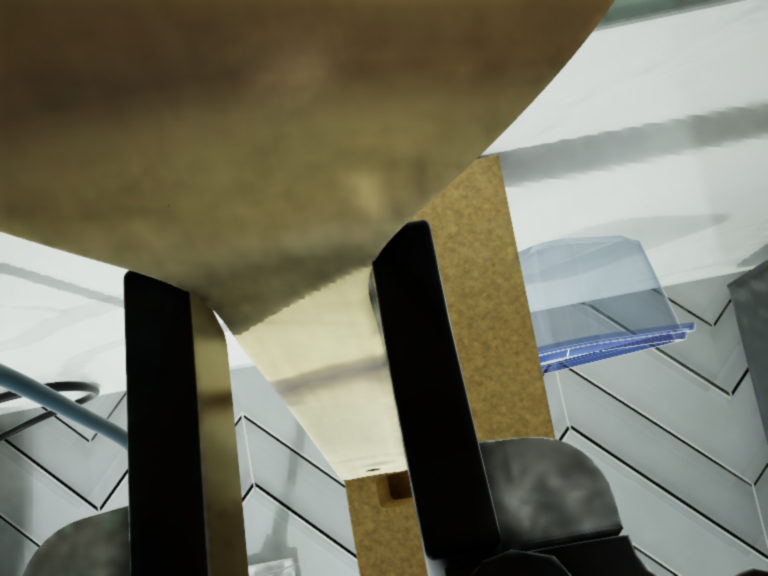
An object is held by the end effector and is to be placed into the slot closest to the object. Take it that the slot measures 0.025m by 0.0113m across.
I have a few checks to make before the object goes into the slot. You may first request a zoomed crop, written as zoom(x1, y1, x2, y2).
zoom(290, 370, 490, 570)
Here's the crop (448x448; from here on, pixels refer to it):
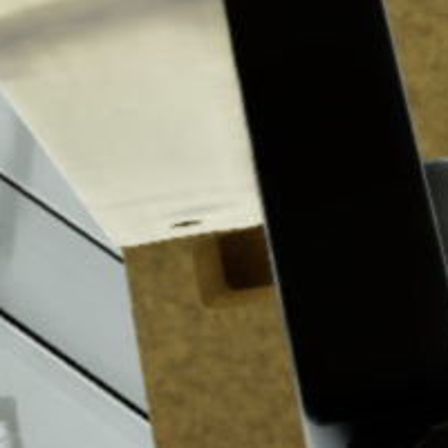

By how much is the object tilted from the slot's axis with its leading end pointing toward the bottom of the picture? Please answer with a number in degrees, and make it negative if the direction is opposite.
10

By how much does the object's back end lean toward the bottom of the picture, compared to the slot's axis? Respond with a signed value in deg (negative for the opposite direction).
-10

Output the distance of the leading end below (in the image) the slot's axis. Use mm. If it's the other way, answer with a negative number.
-9.4

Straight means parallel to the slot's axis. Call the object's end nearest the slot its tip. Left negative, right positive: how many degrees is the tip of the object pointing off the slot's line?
-4°

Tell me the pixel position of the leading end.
(187, 207)

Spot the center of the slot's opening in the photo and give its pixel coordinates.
(275, 261)

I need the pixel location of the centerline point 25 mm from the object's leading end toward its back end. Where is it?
(177, 182)

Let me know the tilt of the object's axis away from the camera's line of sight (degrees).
8

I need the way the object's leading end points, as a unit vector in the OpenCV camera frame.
[0.04, 0.31, 0.95]

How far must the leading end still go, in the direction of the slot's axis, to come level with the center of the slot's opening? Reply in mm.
Unclear when looking along the axis: about 17 to 50 mm. A look from the side would help.

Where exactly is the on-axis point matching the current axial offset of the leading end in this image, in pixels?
(257, 275)

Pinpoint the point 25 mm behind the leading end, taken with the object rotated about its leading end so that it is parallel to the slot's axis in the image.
(163, 215)
